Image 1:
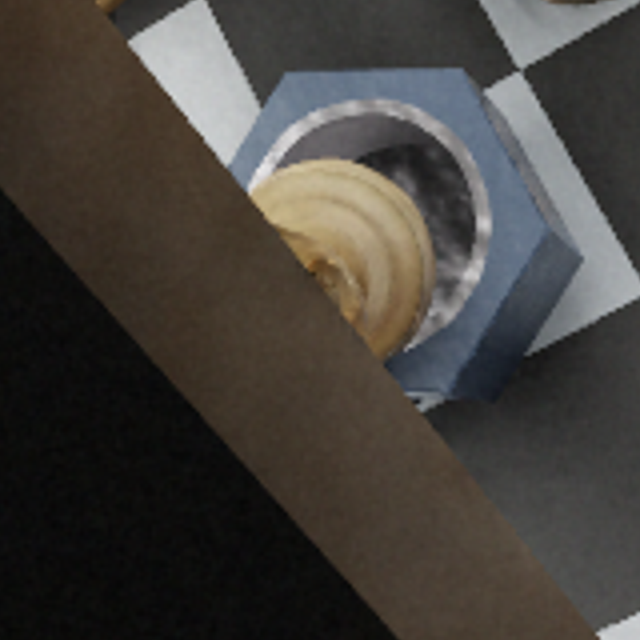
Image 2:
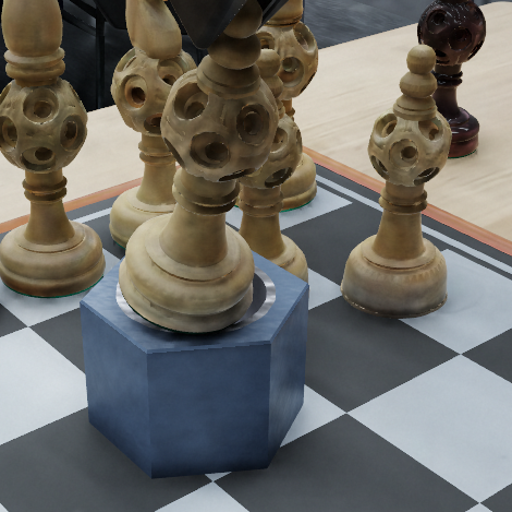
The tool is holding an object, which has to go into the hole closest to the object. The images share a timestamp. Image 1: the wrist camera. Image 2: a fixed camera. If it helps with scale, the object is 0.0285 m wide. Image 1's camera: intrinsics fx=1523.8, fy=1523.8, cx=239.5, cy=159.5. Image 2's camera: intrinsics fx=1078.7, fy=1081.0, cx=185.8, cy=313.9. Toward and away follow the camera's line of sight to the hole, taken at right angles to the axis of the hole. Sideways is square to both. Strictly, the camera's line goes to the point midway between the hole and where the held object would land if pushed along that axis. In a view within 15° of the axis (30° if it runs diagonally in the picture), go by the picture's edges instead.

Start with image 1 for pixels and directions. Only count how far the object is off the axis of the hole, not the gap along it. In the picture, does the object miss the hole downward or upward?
It misses downward in the picture.

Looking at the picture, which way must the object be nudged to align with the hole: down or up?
Up

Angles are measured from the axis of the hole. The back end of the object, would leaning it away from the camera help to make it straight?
Yes

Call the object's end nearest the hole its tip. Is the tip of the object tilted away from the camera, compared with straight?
Yes

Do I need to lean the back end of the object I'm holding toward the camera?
No.

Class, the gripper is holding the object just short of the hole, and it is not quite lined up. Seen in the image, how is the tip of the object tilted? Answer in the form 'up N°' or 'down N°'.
up 10.3°

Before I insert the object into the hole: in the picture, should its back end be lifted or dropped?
Lifted

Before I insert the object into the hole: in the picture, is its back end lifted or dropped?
Dropped
